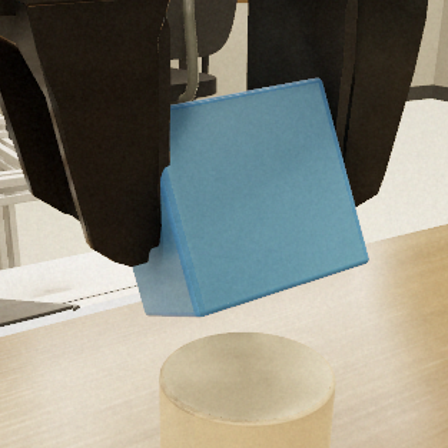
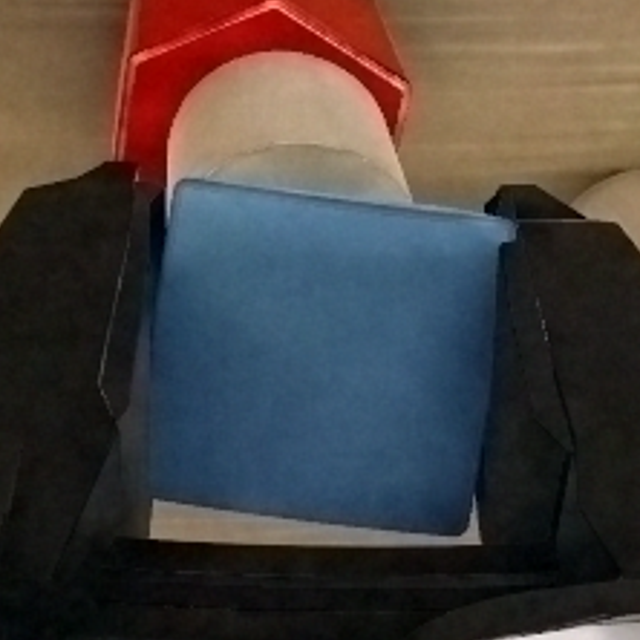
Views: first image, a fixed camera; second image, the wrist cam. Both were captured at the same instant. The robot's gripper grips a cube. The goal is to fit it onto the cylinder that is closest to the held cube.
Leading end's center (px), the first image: [251, 291]
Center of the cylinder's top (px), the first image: [247, 371]
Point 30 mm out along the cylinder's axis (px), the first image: [253, 198]
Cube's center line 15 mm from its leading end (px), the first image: [225, 200]
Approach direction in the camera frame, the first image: [-0.03, 0.92, 0.39]
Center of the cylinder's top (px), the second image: [294, 258]
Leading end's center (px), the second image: [309, 322]
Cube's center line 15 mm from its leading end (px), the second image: [314, 342]
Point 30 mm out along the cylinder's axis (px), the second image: [317, 414]
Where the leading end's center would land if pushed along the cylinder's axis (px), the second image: [299, 255]
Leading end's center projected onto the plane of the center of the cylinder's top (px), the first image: [248, 369]

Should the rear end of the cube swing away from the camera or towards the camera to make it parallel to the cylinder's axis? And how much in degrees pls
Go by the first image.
19.2° towards

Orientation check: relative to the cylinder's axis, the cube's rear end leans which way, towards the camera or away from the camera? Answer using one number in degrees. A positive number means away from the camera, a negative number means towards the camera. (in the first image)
19.2

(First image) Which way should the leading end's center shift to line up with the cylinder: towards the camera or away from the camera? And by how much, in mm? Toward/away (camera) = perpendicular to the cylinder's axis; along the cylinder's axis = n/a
0.7 mm towards

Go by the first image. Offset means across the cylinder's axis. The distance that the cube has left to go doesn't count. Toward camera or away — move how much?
0.7 mm toward the camera.

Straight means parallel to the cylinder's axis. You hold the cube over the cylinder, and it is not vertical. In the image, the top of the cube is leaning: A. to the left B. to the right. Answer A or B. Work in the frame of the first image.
A

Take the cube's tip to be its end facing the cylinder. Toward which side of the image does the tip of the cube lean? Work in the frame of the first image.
Right

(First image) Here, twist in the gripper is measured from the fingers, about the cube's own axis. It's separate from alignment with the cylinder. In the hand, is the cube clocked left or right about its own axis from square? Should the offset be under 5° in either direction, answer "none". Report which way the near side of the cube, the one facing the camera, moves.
Left

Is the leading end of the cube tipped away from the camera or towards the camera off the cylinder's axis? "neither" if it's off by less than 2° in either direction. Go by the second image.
Away

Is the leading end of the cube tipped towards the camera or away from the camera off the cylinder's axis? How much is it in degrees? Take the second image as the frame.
25.6° away
